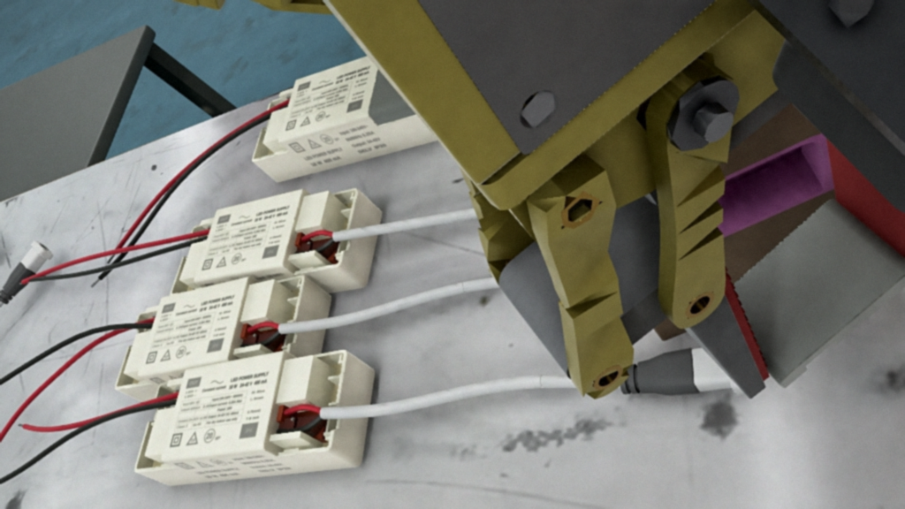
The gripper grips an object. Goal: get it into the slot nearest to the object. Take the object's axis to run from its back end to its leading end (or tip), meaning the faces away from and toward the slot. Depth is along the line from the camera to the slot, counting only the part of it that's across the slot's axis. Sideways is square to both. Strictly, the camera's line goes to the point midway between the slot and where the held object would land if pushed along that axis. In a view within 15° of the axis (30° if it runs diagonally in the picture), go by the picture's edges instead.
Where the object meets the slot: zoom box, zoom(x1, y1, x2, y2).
zoom(595, 100, 905, 410)
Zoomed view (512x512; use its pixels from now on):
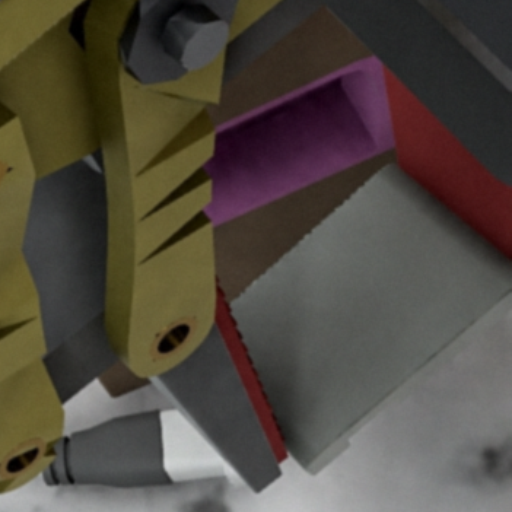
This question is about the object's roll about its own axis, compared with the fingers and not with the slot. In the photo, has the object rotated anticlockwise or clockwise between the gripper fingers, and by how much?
It has rotated 9° anticlockwise between the fingers.
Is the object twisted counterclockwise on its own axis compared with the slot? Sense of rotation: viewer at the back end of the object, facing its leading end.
yes
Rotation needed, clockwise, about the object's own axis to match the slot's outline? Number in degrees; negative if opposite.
6
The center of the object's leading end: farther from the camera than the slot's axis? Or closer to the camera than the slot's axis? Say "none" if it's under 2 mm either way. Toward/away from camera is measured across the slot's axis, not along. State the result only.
none
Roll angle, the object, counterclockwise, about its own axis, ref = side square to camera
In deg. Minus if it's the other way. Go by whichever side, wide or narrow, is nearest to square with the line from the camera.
-4
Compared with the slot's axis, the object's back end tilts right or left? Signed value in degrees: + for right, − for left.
19
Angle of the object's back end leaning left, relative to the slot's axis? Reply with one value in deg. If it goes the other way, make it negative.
-19
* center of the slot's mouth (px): [245, 165]
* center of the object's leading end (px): [297, 268]
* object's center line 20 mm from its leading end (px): [397, 361]
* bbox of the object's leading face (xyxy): [189, 165, 401, 359]
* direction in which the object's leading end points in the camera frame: [-0.50, -0.67, 0.55]
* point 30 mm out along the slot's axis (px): [318, 311]
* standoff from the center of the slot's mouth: 22.0 mm
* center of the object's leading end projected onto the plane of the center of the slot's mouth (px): [245, 163]
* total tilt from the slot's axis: 22°
